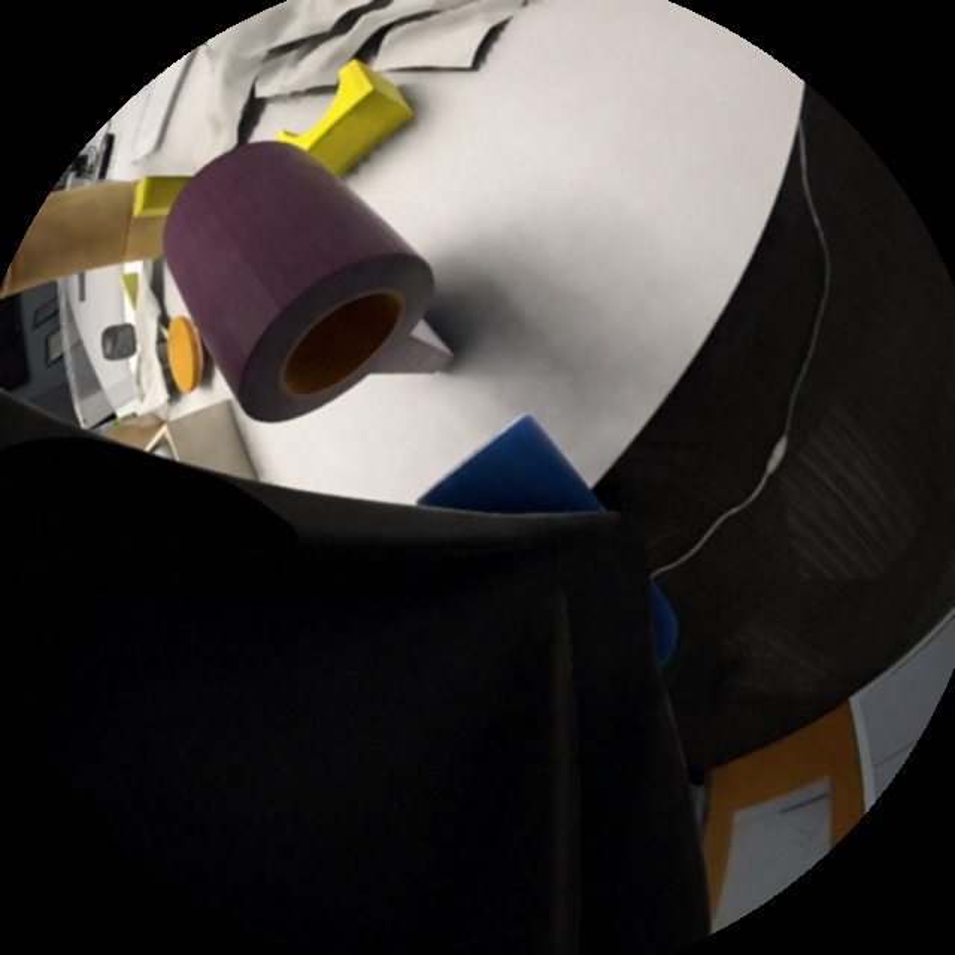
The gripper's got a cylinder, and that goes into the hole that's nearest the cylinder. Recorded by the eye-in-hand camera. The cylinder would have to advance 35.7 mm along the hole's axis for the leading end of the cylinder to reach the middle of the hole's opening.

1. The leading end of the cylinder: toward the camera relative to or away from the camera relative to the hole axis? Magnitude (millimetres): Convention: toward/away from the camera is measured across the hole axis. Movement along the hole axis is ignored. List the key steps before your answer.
Leading end at [469, 455], hole at [344, 347]
Gap along the axis ≈ 35.7 mm
Pushed straight in, it lands at [363, 326]
Its miss has a component of 3.9 px toward the camera
Scale that way ≈ 1.93 px/mm
Offset = 3.9 / 1.93 = 2.0 mm
Final answer: 2.0 mm toward

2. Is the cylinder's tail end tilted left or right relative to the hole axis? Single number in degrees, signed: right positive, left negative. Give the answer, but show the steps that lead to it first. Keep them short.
Leading end at [469, 455]
10 mm back along its center line: [500, 494]
If it were straight, that would be at [500, 494]
The difference has a component of 0.0 px left
At about 4.94 px/mm, that's 0.0 / 4.94 = 0.0 mm
Its tail end leans asin(0.0 / 10) = 0° that way
Final answer: 0
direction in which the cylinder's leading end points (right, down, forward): [-0.63, -0.77, -0.09]
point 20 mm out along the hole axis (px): [398, 415]
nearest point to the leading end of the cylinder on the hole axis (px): [445, 474]
